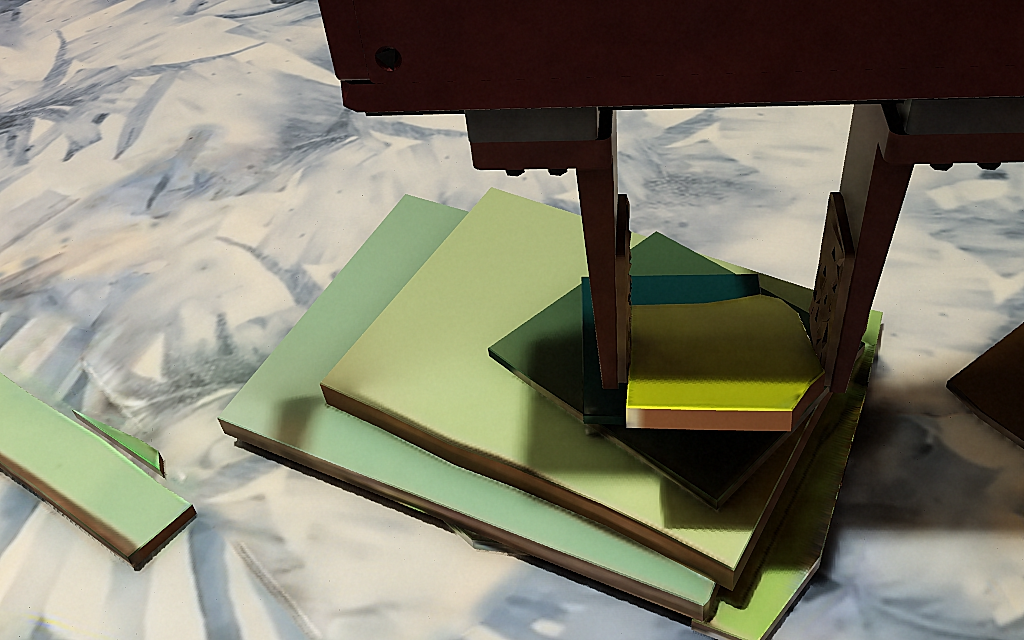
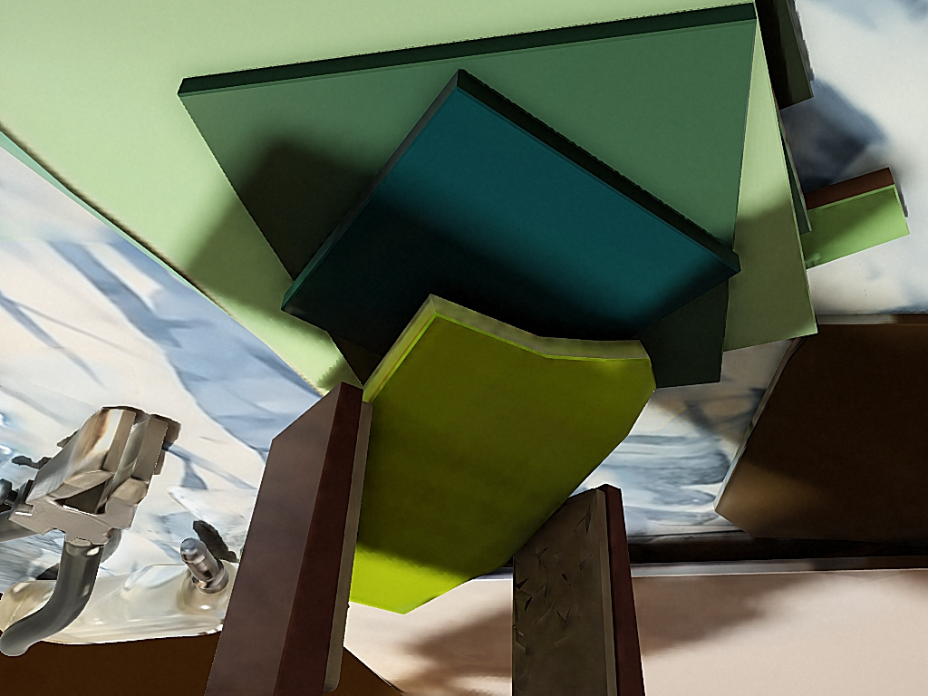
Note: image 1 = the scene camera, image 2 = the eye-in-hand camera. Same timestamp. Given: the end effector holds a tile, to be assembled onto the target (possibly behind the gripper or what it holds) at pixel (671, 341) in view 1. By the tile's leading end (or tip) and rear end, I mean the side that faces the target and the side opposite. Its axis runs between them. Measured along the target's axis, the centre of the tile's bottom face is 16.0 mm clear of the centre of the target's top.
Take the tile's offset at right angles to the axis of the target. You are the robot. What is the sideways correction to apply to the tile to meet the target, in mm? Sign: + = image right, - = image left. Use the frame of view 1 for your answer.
-12.3 mm

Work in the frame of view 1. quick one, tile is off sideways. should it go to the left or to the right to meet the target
to the left

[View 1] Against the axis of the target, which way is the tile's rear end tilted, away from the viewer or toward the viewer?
away

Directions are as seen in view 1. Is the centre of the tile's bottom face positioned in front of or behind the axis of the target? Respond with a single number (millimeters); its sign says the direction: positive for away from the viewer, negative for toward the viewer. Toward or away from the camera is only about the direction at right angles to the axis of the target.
-22.8
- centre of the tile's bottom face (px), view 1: (720, 362)
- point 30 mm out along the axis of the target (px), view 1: (671, 255)
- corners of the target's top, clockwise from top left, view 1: (581, 275), (760, 272), (779, 419), (570, 419)
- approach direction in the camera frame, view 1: [0.11, 0.72, 0.68]
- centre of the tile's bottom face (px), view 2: (450, 459)
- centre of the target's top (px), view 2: (487, 291)
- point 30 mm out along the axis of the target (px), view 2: (476, 468)
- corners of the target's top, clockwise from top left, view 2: (457, 86), (746, 273), (506, 415), (259, 307)
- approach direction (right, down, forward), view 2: [0.07, -0.82, 0.57]
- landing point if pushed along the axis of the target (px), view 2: (457, 378)
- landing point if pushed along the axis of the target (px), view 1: (717, 406)
